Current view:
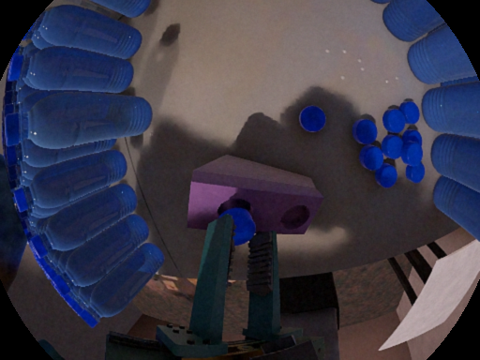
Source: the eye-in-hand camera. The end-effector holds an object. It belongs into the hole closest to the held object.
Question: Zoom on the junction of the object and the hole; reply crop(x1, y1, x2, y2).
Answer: crop(170, 150, 270, 250)
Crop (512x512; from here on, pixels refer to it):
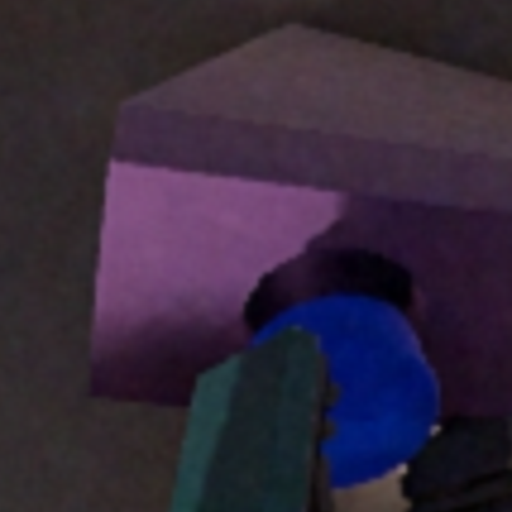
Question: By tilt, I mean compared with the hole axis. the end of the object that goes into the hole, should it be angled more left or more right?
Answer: right
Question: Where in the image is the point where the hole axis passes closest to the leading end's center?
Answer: (337, 349)
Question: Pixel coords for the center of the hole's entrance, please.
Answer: (332, 324)
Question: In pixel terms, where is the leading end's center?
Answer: (329, 369)
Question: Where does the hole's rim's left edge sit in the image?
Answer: (241, 340)
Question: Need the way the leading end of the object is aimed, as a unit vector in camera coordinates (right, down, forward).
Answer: [-0.27, -0.45, 0.85]
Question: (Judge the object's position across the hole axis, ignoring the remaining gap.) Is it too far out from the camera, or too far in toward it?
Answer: Too far out from the camera, 4.0 mm.
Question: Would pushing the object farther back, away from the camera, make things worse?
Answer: Yes
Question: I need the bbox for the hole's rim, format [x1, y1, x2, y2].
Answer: [239, 247, 423, 391]
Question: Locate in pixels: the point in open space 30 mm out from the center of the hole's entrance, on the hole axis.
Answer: (359, 462)
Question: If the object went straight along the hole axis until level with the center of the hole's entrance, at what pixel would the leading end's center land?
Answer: (325, 344)
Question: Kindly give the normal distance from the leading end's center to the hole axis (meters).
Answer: 0.0044
